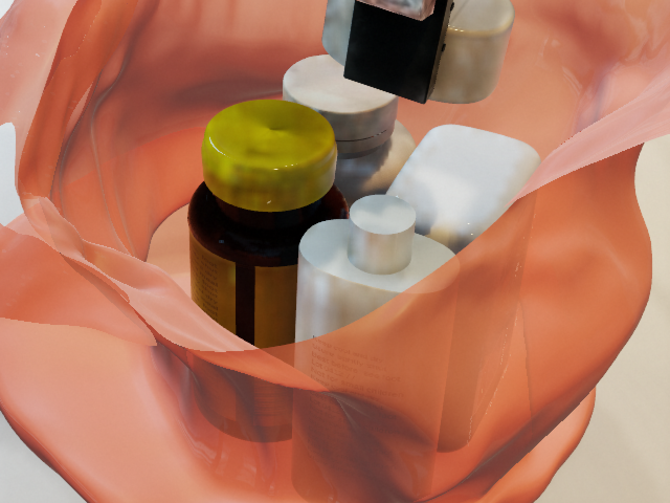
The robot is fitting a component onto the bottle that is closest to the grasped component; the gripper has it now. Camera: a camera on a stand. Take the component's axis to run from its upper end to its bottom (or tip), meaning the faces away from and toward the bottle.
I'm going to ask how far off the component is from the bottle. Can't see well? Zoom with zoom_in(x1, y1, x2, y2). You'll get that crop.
zoom_in(200, 0, 520, 320)
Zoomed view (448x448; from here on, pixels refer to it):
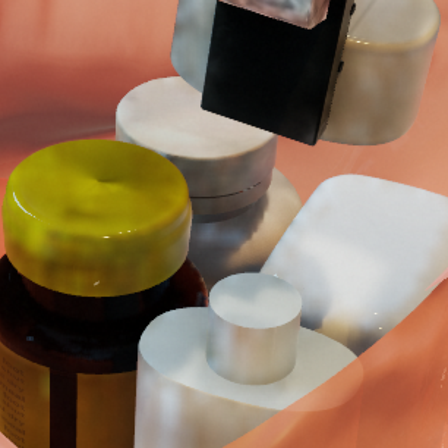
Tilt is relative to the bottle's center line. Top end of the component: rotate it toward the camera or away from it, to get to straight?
Away
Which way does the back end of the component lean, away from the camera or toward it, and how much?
Toward the camera, 5.3 degrees.
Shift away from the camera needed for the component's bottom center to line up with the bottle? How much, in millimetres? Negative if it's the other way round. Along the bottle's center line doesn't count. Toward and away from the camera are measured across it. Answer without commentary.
-1
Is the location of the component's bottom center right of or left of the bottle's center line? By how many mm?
Right, 4 mm
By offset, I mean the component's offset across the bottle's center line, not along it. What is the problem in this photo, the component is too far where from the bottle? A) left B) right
B
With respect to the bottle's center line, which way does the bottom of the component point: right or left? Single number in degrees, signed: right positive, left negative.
-5.1
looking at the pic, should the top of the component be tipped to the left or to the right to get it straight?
left
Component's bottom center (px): x=293, y=82
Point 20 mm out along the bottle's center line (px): x=262, y=213
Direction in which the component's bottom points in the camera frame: [-0.13, 0.72, 0.69]
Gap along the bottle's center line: 48 mm
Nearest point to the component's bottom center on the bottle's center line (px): x=273, y=83
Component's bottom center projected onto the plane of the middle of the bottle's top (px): x=273, y=299
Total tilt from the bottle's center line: 7.3°
